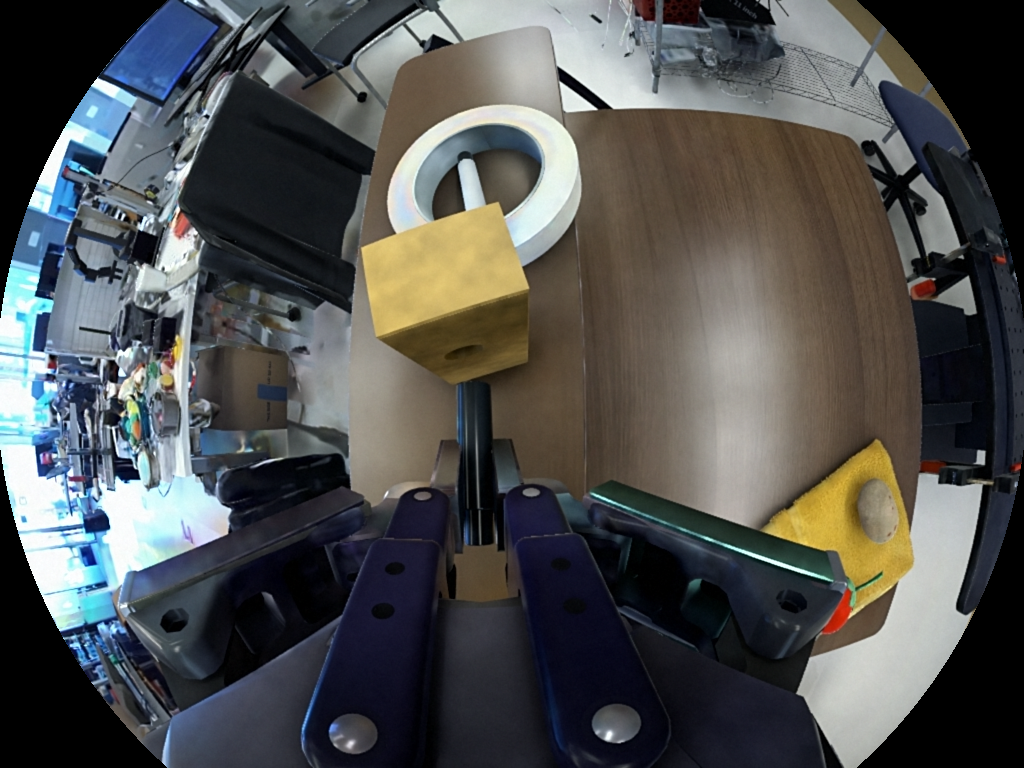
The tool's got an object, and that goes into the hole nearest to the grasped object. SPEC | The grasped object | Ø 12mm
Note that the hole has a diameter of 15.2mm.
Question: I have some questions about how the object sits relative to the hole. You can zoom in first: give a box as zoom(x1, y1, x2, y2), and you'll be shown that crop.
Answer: zoom(400, 310, 610, 520)
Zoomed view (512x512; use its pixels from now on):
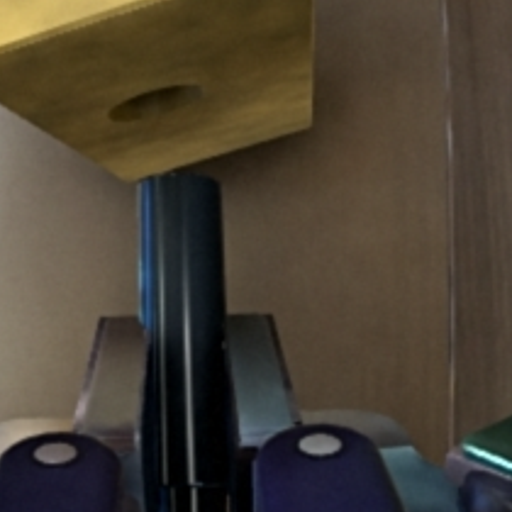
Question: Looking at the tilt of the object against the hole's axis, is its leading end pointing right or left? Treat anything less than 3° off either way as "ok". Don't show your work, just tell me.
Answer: right
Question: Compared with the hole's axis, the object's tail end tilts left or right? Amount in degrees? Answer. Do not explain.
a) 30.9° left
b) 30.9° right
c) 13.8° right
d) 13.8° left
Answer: d
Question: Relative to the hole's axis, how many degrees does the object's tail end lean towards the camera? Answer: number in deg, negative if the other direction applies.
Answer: 9.9
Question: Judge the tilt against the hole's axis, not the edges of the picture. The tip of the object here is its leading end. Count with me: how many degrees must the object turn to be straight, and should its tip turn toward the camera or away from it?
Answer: 9.9 degrees, toward the camera.
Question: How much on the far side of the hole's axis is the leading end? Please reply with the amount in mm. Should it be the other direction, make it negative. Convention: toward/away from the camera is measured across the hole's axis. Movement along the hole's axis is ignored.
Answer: -2
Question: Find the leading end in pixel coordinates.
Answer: (180, 185)
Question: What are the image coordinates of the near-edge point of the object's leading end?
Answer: (178, 172)
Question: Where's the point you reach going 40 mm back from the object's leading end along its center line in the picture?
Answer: (189, 470)
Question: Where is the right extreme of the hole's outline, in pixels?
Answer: (205, 89)
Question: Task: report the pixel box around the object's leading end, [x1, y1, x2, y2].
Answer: [138, 172, 221, 198]
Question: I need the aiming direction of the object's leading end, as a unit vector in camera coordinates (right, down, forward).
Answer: [-0.05, -0.95, 0.32]
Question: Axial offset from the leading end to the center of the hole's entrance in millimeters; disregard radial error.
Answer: 13 mm
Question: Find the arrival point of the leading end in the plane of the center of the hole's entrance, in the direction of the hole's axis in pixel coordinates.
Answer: (156, 99)
